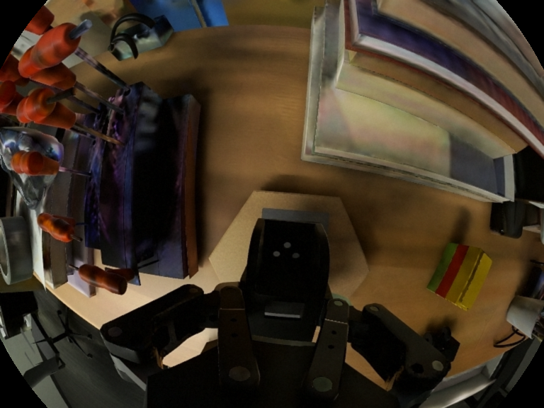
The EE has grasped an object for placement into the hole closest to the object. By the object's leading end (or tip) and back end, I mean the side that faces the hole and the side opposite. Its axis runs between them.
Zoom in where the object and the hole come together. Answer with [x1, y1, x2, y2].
[230, 170, 430, 370]
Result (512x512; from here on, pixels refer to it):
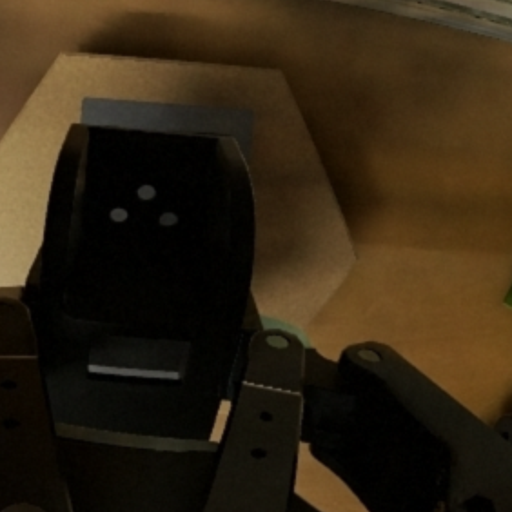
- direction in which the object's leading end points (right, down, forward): [0.07, -0.20, 0.98]
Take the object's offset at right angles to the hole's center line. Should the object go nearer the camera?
No
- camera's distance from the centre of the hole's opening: 18.9 cm
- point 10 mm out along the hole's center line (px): (156, 259)
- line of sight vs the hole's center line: 16°
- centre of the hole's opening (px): (155, 250)
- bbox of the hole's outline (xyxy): [76, 123, 237, 362]
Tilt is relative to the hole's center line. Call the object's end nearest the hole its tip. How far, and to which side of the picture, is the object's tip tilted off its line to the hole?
2° to the right
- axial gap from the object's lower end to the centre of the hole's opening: 29.1 mm
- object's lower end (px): (137, 261)
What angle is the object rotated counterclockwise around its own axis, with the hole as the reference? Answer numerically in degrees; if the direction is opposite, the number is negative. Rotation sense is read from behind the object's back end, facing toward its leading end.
-1
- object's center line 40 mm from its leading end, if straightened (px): (137, 312)
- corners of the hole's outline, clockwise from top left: (95, 123), (237, 135), (208, 362), (76, 351)
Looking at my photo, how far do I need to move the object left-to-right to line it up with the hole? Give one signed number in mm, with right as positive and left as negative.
+5.7 mm
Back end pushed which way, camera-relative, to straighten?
Toward the camera.
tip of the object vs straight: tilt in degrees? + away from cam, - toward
-13°
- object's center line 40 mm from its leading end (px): (134, 346)
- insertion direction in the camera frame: [0.06, 0.03, 1.00]
